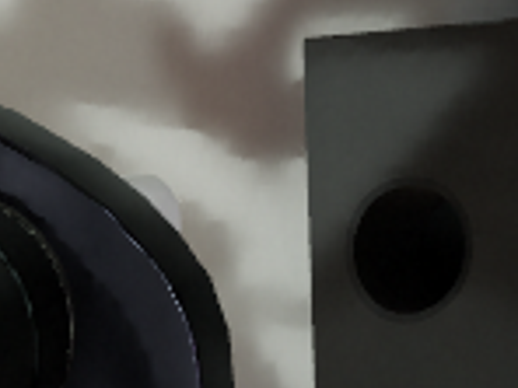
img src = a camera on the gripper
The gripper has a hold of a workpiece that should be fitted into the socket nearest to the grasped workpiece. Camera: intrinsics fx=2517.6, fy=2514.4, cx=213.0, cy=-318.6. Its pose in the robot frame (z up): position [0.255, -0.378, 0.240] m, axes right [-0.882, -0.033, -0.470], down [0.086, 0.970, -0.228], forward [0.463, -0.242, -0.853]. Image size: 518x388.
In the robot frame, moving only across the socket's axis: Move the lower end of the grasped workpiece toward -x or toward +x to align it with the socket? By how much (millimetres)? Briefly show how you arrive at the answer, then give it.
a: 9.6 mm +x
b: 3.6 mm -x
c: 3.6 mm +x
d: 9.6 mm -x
Move toward the bottom of the picture ≈ 0.1 mm, along [0.06, 1.00, 0.00]
Move away from the viewer ≈ -9.6 mm, along [1.00, -0.06, 0.00]
x: 0.1 × 0.06 + -9.6 × 1.0 = -9.6 mm
=> d
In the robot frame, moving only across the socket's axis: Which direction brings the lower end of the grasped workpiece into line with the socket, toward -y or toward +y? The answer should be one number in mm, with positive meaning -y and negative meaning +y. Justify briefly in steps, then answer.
Move toward the bottom of the picture ≈ 0.1 mm, along [0.06, 1.00, 0.00]
Move away from the viewer ≈ -9.6 mm, along [1.00, -0.06, 0.00]
y: 0.1 × 1.0 + -9.6 × -0.06 = 0.7 mm
=> -0.7
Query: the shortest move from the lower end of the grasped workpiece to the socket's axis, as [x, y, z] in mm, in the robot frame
[-9.6, 0.7, 0.0]
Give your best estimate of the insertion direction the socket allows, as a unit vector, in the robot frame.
[0.00, 0.00, -1.00]
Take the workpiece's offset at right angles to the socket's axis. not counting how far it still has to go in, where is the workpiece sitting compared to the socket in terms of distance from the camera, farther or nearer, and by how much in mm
farther, 9.6 mm
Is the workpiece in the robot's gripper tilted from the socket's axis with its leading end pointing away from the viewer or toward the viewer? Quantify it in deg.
7° toward
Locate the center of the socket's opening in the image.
[409, 249]
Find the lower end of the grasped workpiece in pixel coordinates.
[142, 224]
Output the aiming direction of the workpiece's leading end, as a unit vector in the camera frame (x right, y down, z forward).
[0.59, 0.09, 0.80]
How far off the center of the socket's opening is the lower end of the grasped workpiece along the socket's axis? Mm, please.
29.1 mm
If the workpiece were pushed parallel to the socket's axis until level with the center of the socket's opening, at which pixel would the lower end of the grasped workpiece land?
[308, 239]
